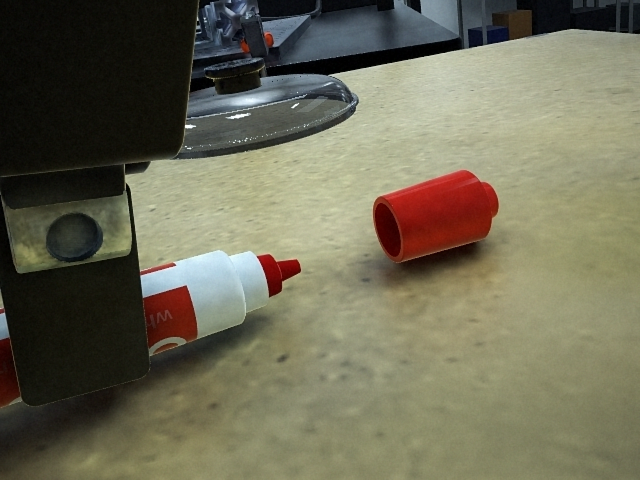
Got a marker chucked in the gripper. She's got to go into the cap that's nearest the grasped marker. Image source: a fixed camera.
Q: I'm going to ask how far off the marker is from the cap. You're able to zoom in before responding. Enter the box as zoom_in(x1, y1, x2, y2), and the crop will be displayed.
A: zoom_in(140, 20, 530, 410)
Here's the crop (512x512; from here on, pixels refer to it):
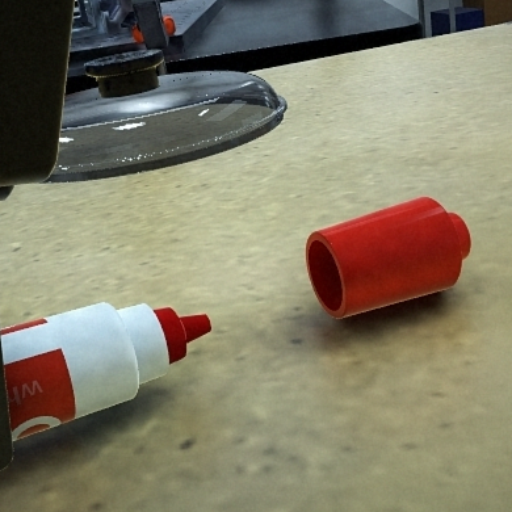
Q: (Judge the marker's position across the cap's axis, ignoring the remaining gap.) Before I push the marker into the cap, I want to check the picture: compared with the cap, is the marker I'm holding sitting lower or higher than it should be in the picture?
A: lower
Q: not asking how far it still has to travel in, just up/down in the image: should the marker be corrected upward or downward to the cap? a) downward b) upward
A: b
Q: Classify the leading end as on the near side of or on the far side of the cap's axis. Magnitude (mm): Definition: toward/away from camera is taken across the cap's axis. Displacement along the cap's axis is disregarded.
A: near side, 2.5 mm
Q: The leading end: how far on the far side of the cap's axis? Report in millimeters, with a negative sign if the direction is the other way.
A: -2.5
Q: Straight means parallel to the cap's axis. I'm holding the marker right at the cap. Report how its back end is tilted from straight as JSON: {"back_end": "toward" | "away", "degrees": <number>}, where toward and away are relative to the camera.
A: {"back_end": "toward", "degrees": 9.0}
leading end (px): (206, 322)
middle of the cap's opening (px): (324, 275)
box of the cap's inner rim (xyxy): [308, 240, 342, 310]
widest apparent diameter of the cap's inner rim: 73 px
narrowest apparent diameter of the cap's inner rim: 28 px
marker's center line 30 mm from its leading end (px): (34, 376)
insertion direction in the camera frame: [0.92, -0.27, 0.27]
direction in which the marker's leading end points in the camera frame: [0.87, -0.26, 0.42]
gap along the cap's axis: 24.1 mm
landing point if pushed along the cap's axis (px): (333, 284)
